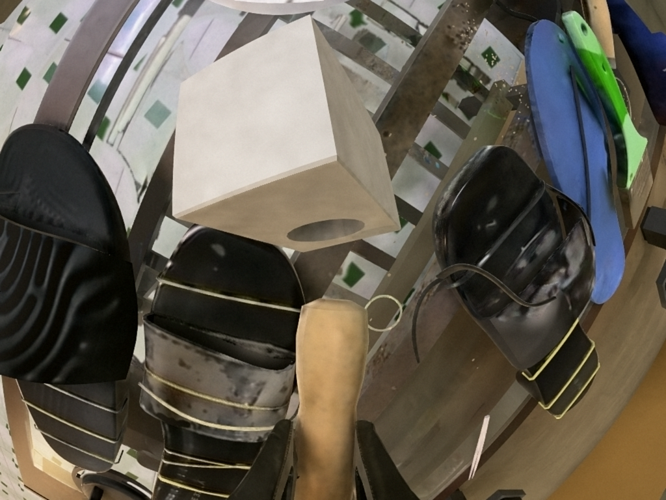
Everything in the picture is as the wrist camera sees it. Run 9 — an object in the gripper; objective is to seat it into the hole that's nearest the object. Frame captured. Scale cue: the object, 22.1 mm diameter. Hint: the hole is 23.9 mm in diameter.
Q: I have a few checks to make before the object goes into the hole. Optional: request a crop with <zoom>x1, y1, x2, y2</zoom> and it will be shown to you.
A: <zoom>170, 140, 530, 500</zoom>
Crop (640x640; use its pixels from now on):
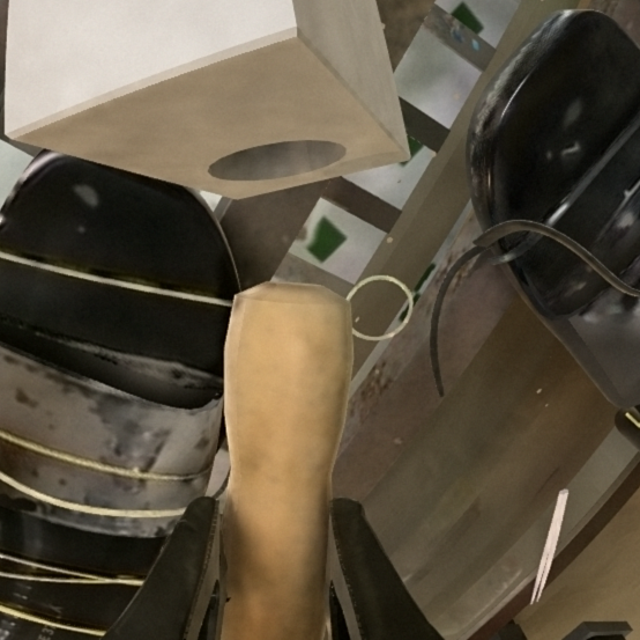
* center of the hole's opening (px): (277, 162)
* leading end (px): (293, 283)
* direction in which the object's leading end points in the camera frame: [0.06, -0.99, 0.10]
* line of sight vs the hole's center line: 76°
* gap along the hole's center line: 20.6 mm
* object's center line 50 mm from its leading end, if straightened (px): (335, 552)
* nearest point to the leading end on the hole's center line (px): (295, 282)
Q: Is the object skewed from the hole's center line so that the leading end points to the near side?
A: yes
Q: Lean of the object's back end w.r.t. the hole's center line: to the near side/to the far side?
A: far side
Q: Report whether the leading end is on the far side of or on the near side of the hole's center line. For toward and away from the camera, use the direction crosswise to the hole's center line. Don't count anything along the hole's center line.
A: far side
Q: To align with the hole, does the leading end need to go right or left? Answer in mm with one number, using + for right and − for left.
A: 0.4
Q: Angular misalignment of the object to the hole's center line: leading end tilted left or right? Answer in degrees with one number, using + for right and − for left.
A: 12
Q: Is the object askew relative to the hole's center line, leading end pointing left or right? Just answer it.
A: right
